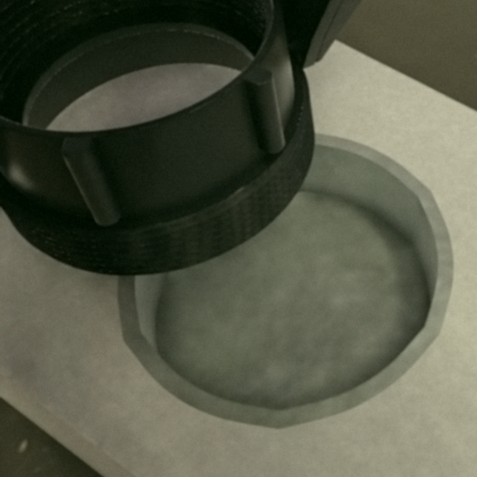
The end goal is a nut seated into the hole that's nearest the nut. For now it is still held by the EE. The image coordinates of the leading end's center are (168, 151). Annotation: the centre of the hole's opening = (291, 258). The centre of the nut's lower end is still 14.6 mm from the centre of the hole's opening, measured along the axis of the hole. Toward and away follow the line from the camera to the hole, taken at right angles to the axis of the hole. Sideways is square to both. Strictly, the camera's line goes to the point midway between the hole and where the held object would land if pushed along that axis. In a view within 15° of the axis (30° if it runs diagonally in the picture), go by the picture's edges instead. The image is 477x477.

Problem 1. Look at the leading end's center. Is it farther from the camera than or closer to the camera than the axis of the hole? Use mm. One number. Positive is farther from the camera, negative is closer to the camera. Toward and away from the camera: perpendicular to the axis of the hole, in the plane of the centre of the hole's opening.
21.0

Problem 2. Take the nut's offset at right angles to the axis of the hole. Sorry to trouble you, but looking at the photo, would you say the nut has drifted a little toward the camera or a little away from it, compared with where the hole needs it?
away

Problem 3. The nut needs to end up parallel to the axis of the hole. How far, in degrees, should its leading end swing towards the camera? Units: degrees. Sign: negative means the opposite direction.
-4

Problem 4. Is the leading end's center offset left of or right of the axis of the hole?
Left

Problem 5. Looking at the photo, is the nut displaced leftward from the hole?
Yes

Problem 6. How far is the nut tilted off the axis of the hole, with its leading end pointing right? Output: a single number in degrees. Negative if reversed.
2

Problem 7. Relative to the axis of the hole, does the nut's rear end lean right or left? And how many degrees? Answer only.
Left, 2°

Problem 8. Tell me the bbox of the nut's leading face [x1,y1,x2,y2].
[10, 54, 315, 278]

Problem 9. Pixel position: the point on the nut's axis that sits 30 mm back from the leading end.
(126, 30)

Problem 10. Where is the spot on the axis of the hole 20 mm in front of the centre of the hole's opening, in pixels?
(284, 201)

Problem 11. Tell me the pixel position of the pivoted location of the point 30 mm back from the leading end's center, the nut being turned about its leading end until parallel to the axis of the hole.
(134, 37)

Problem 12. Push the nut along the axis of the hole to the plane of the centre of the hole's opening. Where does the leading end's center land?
(181, 195)
